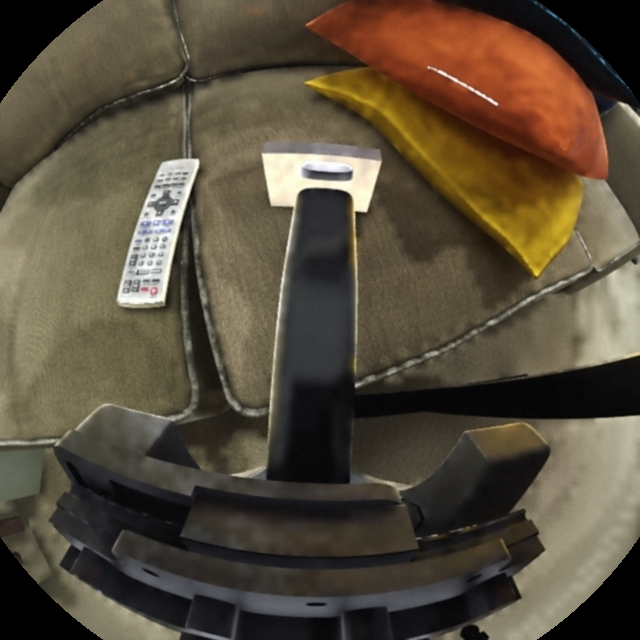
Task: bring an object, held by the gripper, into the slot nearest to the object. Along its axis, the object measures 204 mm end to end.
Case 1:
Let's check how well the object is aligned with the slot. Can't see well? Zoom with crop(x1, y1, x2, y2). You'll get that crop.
crop(150, 70, 540, 460)
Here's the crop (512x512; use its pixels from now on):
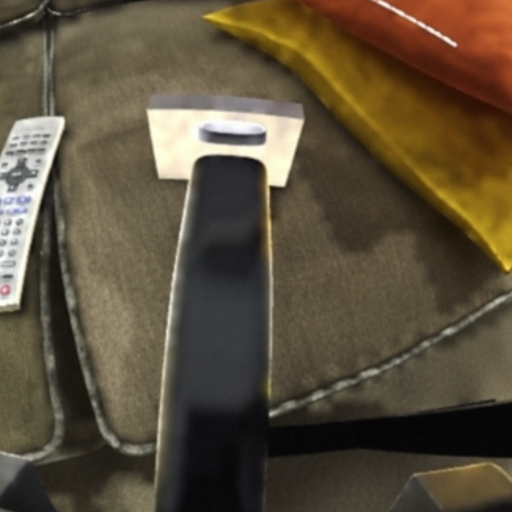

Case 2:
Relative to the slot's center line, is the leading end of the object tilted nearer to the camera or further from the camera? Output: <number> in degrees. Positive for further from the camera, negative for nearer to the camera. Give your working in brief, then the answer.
Leading end at [230, 163]
50 mm back along its center line: [225, 238]
If it were straight, that would be at [225, 236]
The difference has a component of 1.3 px further from the camera
At about 1.02 px/mm, that's 1.3 / 1.02 = 1.3 mm
Its rear end leans asin(1.3 / 50) = 1° that way, so its leading end points nearer to the camera
=> -1

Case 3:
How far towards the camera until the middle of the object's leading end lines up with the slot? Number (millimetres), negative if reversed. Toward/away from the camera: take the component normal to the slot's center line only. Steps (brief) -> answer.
Leading end at [230, 163], slot at [232, 133]
Gap along the axis ≈ 33.7 mm
Pushed straight in, it lands at [232, 125]
Its miss has a component of 8.4 px nearer to the camera
Scale that way ≈ 1.13 px/mm
Offset = 8.4 / 1.13 = 7.4 mm
=> -7.4
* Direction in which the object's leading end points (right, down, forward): [0.06, -0.97, 0.25]
